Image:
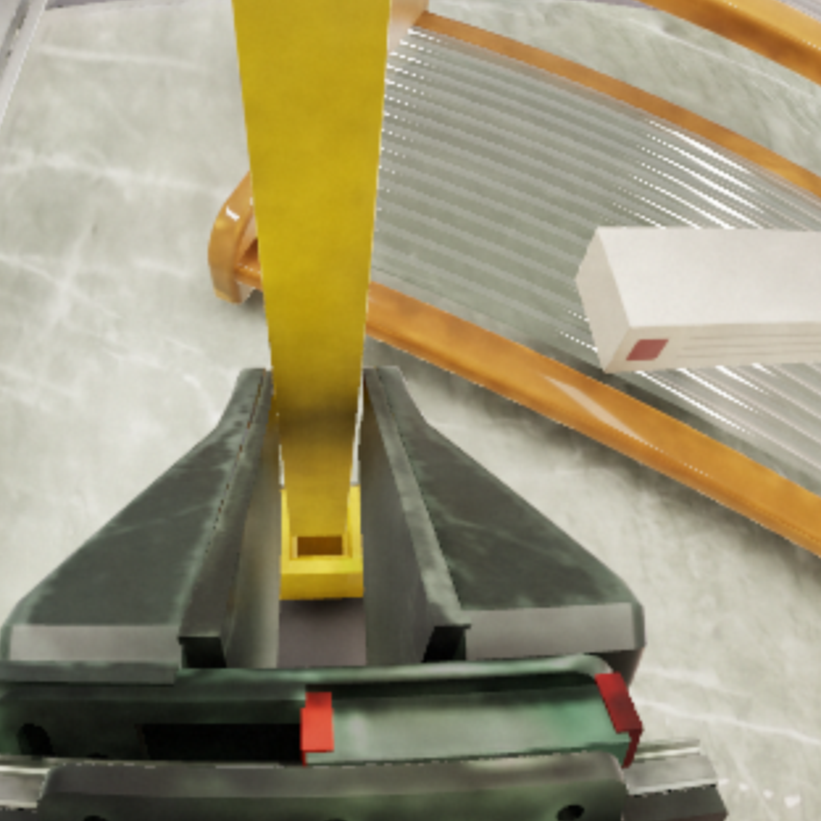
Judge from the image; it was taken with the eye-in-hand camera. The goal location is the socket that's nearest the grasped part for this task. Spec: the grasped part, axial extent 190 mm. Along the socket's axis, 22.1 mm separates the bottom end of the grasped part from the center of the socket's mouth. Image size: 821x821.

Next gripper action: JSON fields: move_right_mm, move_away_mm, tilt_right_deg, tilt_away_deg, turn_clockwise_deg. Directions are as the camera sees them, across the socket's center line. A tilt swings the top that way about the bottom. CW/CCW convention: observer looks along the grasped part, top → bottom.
{"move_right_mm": 0.6, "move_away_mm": 2.9, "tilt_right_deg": 0, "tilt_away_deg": 0, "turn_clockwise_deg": 0}
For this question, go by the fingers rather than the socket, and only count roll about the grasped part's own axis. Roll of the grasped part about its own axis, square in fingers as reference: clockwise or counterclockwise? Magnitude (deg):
0.5° counterclockwise
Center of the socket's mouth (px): [319, 529]
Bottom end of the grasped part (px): [317, 513]
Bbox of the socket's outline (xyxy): [289, 500, 350, 558]
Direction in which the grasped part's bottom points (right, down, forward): [0.03, 0.35, 0.94]
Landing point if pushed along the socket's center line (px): [317, 539]
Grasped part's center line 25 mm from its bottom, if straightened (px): [316, 477]
